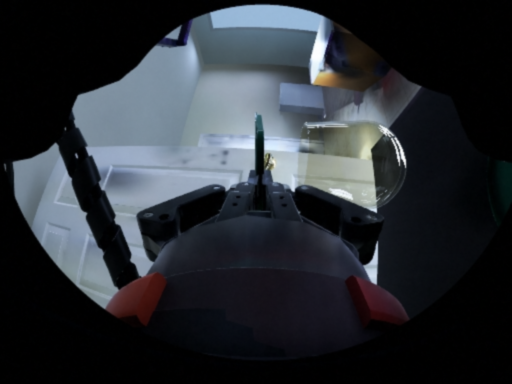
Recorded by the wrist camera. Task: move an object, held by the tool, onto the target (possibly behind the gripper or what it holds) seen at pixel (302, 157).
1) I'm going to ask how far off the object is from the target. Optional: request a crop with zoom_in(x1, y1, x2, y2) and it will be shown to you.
zoom_in(190, 80, 340, 230)
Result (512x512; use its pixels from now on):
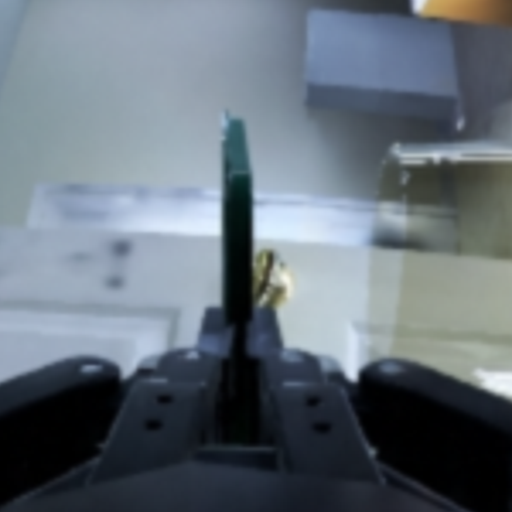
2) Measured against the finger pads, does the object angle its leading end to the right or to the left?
right
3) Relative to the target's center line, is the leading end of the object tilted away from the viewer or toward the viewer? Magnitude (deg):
4° away
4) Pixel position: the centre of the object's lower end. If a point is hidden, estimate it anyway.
(245, 288)
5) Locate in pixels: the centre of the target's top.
(383, 264)
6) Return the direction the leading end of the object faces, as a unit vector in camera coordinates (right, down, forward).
[1.00, -0.01, 0.01]
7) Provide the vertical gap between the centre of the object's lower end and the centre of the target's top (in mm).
39.1
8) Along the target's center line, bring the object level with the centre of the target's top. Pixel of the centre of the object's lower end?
(384, 298)
